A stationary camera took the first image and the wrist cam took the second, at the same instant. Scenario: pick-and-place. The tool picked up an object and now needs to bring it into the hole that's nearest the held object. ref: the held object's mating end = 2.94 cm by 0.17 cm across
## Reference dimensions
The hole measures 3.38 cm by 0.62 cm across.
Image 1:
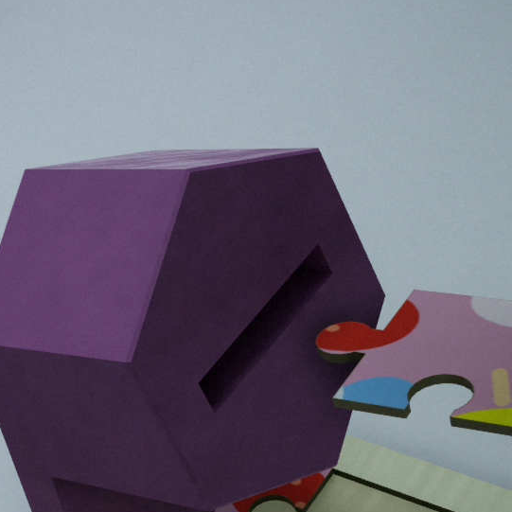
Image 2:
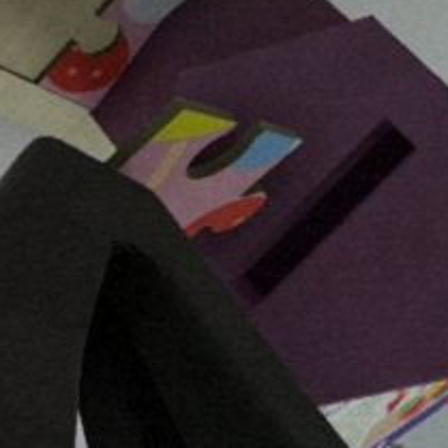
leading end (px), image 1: (319, 338)
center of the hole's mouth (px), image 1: (267, 326)
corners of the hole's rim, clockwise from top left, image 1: (318, 243), (332, 273), (214, 413), (198, 383)
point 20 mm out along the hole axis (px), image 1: (372, 336)
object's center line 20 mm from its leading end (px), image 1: (440, 354)
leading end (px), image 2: (250, 208)
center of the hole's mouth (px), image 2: (316, 215)
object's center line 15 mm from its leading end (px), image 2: (197, 204)
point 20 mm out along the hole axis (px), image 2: (289, 216)
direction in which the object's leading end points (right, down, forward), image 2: [0.45, 0.10, 0.89]
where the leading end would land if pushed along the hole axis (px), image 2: (255, 208)
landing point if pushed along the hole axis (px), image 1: (304, 337)

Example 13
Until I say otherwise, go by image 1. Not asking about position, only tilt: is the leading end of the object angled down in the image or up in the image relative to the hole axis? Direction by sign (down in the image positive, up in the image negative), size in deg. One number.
-1

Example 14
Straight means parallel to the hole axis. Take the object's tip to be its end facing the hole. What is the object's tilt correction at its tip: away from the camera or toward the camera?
The tip needs 13° away from the camera.

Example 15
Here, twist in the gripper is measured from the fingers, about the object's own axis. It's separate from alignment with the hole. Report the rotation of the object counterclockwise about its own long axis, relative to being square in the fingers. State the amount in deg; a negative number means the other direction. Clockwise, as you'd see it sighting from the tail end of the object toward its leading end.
-1

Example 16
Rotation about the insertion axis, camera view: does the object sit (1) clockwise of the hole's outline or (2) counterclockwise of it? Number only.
1

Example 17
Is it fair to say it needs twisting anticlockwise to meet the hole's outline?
Yes

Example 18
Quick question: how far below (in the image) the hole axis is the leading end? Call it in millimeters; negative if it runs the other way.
+1.2

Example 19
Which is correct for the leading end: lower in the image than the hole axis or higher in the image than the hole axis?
lower

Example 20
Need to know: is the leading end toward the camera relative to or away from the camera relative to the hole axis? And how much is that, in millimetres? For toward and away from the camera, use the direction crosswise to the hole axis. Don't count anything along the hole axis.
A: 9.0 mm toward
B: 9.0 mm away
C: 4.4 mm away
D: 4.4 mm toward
B

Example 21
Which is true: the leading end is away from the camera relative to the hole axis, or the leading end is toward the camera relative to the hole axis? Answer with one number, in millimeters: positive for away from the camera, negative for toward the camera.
+9.0

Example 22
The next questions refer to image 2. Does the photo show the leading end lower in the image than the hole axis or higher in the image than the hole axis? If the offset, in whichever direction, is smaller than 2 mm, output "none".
none

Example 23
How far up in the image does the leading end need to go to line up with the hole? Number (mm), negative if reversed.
-1.1
